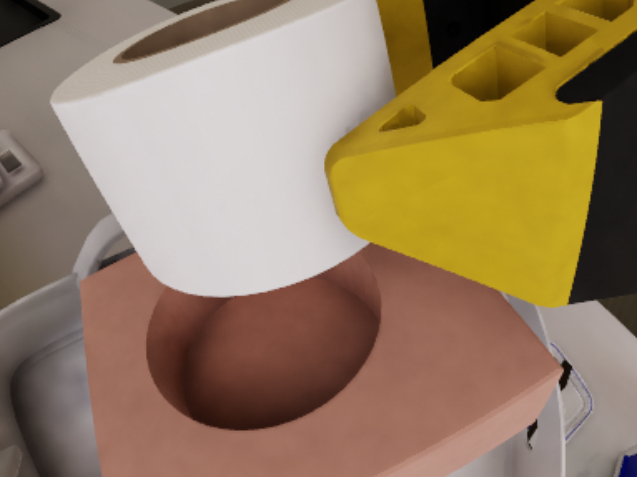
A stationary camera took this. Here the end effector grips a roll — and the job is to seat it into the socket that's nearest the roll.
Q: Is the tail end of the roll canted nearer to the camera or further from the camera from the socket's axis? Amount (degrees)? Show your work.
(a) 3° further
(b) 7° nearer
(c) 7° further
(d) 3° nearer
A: Leading end at (269, 195)
30 mm back along its center line: (223, 75)
If it were straight, that would be at (227, 80)
The difference has a component of 7.1 px further from the camera
At about 1.91 px/mm, that's 7.1 / 1.91 = 3.7 mm
Its tail end leans asin(3.7 / 30) = 7° that way, so its leading end points nearer to the camera
=> c

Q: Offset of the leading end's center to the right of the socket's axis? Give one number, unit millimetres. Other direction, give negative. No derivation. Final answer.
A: 14.0

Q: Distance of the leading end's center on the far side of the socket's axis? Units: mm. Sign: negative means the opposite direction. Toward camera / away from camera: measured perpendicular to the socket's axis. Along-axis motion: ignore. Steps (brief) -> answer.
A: Leading end at (269, 195), socket at (256, 313)
Gap along the axis ≈ 28.1 mm
Pushed straight in, it lands at (296, 272)
Its miss has a component of 21.9 px further from the camera
Scale that way ≈ 2.85 px/mm
Offset = 21.9 / 2.85 = 7.7 mm
=> 7.7
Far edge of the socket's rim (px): (228, 237)
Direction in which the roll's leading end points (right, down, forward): [0.28, 0.69, 0.67]
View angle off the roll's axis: 60°
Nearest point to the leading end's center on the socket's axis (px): (219, 239)
